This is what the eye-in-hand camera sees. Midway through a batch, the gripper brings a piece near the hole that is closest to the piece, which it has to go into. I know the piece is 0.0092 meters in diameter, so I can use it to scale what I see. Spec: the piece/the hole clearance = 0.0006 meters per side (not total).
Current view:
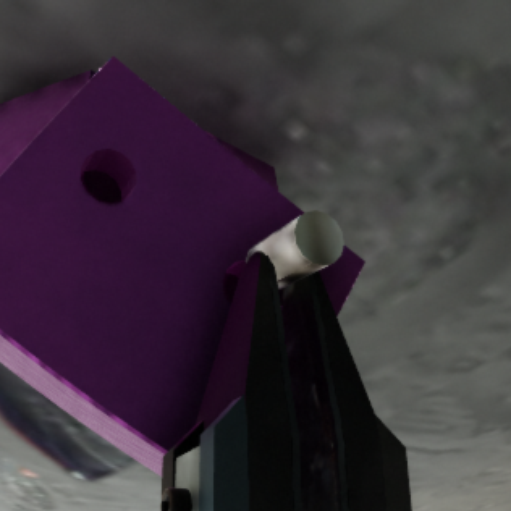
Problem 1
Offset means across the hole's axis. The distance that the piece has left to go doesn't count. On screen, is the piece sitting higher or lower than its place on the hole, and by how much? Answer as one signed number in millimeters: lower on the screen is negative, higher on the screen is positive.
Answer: +1.6 mm
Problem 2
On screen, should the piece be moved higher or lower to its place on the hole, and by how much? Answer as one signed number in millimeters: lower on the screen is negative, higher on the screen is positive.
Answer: -1.6 mm
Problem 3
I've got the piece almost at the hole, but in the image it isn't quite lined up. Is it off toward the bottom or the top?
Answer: top
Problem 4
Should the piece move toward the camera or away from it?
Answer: toward
